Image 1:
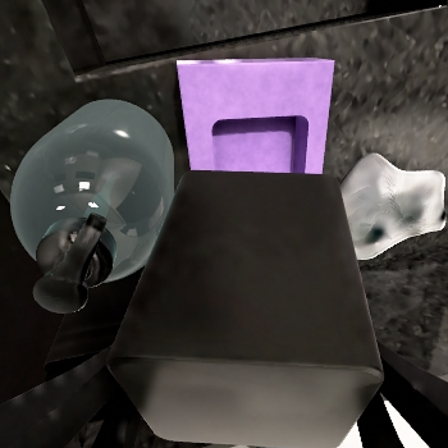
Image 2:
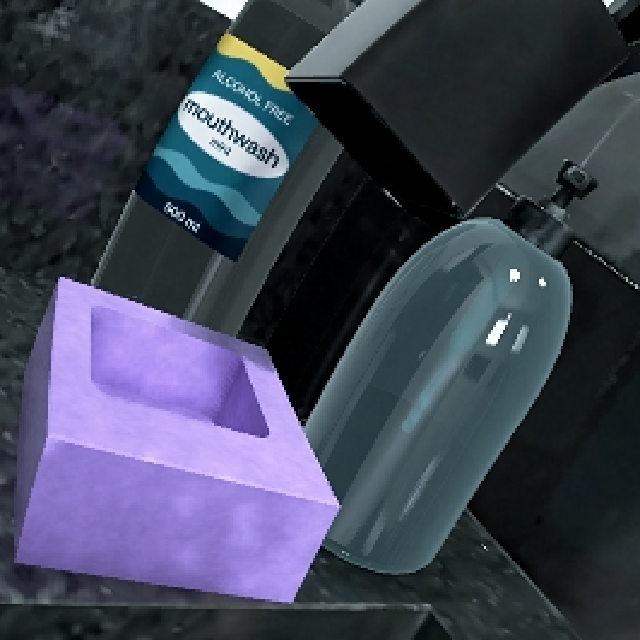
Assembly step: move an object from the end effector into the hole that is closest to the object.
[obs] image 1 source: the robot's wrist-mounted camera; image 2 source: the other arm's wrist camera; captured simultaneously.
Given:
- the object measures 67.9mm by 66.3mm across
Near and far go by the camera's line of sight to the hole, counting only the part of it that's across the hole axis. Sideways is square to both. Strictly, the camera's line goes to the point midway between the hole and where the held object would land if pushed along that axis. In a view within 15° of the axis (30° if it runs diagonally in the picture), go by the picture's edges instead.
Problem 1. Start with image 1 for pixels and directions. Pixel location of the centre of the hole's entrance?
(261, 166)

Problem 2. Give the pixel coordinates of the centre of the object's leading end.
(258, 233)

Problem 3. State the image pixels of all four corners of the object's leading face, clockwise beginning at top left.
(177, 168), (342, 173), (318, 281), (198, 276)

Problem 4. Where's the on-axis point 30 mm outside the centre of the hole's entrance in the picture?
(271, 181)

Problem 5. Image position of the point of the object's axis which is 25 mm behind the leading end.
(256, 270)

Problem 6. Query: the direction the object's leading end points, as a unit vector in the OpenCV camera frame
[0.05, -0.72, 0.69]

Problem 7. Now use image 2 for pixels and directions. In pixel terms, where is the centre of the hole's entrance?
(175, 368)

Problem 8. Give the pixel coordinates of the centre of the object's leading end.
(368, 145)

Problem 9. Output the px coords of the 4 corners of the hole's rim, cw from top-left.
(90, 302), (240, 354), (274, 441), (91, 390)

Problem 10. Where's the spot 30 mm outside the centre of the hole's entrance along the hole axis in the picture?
(212, 292)

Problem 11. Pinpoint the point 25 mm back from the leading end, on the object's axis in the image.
(420, 93)

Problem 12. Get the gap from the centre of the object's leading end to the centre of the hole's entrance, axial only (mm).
97.3

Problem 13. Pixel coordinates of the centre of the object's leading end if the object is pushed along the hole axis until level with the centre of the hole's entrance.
(228, 385)

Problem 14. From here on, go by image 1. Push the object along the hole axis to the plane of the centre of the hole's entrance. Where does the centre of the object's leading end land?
(231, 168)

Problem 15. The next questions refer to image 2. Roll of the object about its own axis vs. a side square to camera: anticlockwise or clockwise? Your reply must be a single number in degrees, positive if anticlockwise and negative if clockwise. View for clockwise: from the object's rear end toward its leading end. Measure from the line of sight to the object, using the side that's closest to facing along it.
21

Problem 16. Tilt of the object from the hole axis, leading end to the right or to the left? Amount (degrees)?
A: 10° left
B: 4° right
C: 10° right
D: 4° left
A

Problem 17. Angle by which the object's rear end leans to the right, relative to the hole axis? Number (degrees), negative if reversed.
10

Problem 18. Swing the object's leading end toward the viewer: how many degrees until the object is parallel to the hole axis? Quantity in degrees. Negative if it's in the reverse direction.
-15

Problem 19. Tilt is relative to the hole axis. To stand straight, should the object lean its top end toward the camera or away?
toward

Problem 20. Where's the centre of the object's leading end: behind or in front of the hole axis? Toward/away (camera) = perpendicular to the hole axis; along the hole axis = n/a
Behind

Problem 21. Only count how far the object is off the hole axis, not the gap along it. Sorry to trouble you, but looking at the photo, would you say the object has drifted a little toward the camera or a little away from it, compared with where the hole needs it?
away

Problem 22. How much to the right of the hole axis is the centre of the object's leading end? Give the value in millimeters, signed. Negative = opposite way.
21.3

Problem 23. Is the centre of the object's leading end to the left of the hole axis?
No

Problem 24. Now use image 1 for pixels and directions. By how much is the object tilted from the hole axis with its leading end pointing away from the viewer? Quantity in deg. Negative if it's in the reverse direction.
-3

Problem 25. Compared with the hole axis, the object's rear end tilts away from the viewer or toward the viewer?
Away
